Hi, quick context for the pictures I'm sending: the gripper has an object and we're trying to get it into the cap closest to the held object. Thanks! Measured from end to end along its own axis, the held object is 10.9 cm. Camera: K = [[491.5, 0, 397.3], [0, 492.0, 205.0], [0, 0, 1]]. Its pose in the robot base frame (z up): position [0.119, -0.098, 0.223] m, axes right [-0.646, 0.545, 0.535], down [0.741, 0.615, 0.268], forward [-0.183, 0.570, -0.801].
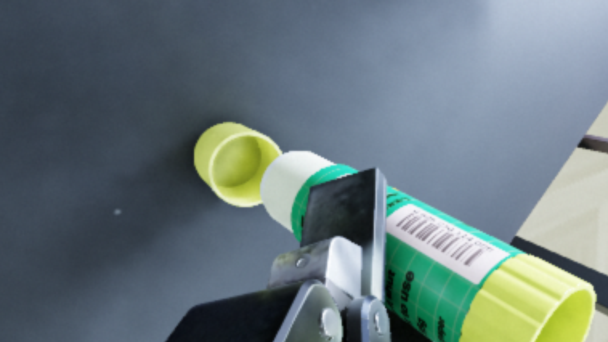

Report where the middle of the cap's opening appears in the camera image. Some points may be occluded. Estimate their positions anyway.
[248, 170]
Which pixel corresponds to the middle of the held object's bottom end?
[290, 183]
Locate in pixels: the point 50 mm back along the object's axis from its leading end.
[380, 238]
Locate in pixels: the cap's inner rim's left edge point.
[212, 174]
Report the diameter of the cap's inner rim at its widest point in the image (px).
71 px
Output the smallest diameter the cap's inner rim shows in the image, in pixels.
66 px
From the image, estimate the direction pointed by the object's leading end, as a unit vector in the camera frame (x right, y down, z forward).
[-0.67, -0.35, 0.65]
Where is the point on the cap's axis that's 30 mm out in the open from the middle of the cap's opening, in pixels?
[273, 188]
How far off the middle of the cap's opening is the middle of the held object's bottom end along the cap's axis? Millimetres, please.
28 mm
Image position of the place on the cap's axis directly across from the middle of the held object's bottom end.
[271, 186]
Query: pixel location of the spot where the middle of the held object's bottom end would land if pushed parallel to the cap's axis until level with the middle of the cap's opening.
[265, 167]
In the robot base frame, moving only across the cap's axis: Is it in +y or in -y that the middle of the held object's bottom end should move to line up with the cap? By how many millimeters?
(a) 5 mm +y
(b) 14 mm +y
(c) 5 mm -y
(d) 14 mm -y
c
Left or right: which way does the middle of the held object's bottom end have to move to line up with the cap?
Left
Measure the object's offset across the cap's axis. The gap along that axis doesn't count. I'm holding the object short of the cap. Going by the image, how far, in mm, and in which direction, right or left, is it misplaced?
7 mm, right
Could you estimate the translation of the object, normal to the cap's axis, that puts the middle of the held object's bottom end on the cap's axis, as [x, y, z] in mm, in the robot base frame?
[5.4, -4.5, 0.0]
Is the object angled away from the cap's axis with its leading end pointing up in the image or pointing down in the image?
Up
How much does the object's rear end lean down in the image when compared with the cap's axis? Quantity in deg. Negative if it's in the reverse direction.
7
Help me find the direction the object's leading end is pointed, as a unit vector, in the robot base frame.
[0.05, -0.21, -0.98]
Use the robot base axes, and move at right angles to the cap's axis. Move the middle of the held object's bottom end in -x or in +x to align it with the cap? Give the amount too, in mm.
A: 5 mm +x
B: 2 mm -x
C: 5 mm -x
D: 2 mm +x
A
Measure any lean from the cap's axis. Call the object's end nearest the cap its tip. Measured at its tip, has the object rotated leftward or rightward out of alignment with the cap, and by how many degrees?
Leftward, 10°
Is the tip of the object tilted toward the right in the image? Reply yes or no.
no
